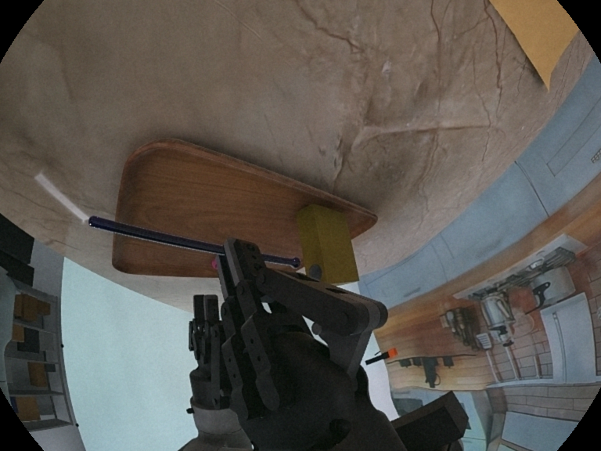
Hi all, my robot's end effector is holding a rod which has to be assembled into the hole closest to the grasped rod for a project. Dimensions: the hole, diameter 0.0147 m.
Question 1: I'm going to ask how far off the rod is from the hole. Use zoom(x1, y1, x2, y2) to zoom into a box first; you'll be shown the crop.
zoom(250, 220, 350, 320)
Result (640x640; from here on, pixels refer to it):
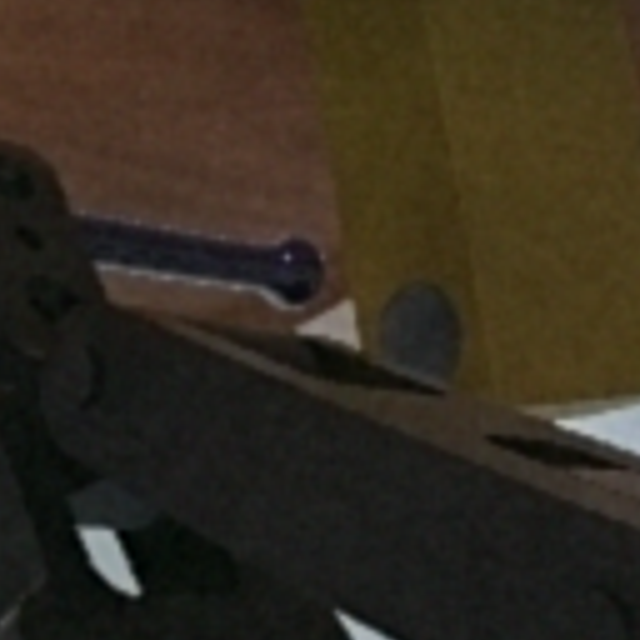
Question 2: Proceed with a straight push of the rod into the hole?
No. Swing the rod's tail end 5° down in the image, pivoting on its leading end. Move the rod 8.6 mm down in the image and 2.7 mm towards the camera. Then slide it straight in.
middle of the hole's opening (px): (419,337)
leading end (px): (312,275)
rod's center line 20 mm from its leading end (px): (204,258)
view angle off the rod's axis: 44°
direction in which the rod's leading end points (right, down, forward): [0.67, 0.22, 0.71]
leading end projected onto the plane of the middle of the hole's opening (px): (405,278)
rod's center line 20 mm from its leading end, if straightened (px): (202,271)
